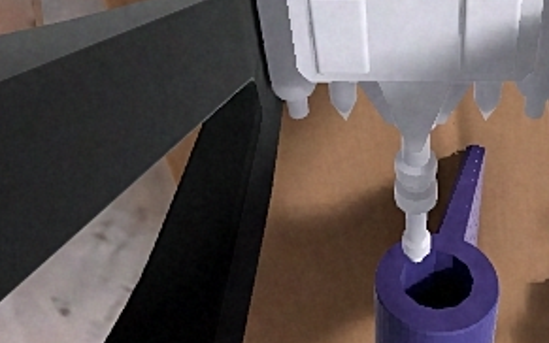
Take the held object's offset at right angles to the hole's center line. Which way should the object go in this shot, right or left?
It should go right.
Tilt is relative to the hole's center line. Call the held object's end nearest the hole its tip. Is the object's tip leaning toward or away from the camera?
It's leaning away from the camera.
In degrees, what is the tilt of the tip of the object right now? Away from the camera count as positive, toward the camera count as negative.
+10°
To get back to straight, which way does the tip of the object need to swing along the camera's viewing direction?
Toward the camera
